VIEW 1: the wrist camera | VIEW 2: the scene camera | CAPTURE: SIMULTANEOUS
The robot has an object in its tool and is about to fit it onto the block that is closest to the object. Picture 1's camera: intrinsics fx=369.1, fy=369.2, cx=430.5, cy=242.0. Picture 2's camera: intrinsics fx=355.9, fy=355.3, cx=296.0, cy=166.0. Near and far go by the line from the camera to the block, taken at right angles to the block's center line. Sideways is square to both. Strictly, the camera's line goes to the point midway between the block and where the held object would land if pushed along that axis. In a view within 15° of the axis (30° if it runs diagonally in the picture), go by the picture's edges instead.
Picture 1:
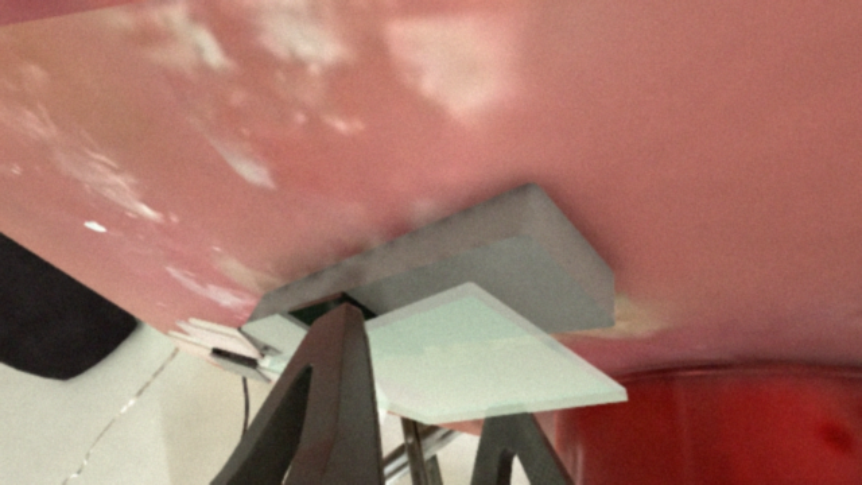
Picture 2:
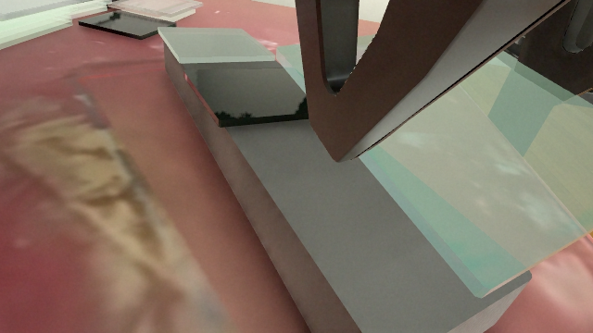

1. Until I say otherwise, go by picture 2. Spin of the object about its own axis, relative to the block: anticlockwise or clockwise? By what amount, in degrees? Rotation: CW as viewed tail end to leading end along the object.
0°
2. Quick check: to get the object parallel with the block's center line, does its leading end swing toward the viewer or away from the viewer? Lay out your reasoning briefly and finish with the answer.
Leading end at [461, 112]
10 mm back along its center line: [480, 76]
If it were straight, that would be at [479, 73]
The difference has a component of 2.1 px toward the viewer
At about 1.16 px/mm, that's 2.1 / 1.16 = 1.8 mm
Its tail end leans asin(1.8 / 10) = 10° that way, so its leading end points away from the viewer
=> toward
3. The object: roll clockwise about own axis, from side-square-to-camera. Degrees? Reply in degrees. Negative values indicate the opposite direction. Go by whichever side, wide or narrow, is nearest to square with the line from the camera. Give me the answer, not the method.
+31
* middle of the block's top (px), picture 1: [461, 306]
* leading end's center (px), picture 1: [443, 373]
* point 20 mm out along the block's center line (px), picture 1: [449, 356]
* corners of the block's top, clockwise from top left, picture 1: [341, 291], [533, 229], [617, 326], [423, 347]
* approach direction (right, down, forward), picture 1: [0.27, -0.76, 0.59]
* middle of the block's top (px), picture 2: [354, 190]
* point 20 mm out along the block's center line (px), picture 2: [372, 134]
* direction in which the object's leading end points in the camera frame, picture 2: [-0.11, 0.70, 0.70]
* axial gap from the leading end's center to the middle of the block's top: 32.2 mm
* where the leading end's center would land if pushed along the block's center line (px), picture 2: [417, 209]
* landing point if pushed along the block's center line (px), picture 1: [467, 279]
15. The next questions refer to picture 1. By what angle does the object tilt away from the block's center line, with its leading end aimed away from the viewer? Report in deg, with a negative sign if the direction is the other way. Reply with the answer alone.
+1
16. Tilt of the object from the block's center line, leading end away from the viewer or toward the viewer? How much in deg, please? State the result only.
away, 1°
